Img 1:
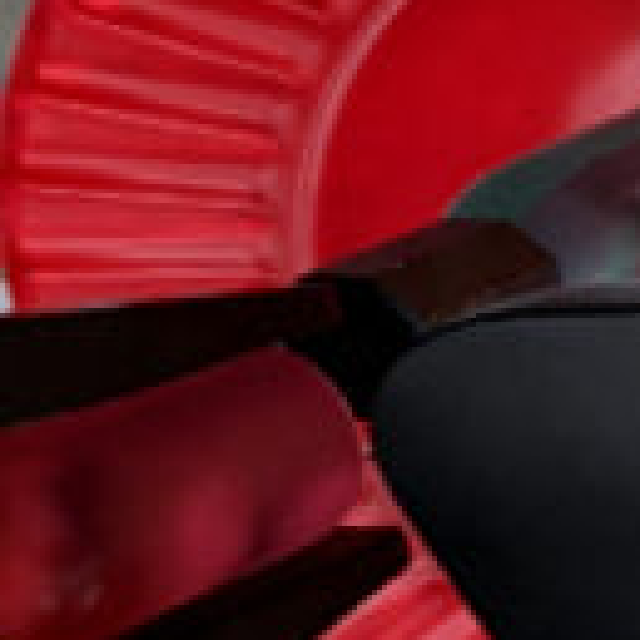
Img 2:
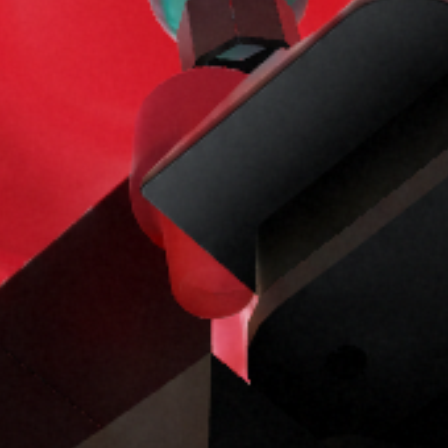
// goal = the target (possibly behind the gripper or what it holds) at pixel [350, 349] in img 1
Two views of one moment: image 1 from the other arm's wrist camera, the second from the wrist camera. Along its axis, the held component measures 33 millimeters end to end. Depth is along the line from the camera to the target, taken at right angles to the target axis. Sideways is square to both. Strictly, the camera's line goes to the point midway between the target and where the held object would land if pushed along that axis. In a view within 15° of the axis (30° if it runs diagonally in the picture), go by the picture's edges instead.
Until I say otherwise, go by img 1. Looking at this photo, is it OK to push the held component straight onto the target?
Not yet. Swing the held component's back end 7° toward the bottom of the picture and 10° to the near side, pivoting on its leading end. Move the held component 5 mm toward the top of the picture and 3 mm to the near side. Then slide it straight on.
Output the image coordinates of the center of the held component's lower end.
(284, 437)
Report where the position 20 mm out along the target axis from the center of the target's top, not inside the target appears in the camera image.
(72, 475)
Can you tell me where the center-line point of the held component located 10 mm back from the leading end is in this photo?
(124, 500)
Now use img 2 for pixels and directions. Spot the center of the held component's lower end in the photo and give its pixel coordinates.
(215, 131)
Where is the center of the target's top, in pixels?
(247, 84)
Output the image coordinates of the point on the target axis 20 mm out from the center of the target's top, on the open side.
(268, 188)
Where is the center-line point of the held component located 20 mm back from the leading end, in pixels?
(219, 219)
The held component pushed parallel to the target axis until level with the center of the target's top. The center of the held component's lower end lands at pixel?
(210, 101)
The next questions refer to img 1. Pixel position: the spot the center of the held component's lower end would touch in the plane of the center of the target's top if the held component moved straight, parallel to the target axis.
(356, 401)
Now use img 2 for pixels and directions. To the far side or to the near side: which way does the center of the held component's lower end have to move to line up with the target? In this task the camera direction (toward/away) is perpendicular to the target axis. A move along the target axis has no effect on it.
near side
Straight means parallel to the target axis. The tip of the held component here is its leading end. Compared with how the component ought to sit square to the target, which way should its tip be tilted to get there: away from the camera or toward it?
Toward it
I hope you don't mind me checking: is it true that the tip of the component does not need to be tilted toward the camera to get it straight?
No
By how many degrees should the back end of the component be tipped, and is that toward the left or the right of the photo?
3°, toward the right.
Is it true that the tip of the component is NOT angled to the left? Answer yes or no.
yes
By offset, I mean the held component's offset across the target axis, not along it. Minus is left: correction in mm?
5 mm
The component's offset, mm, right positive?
-5 mm
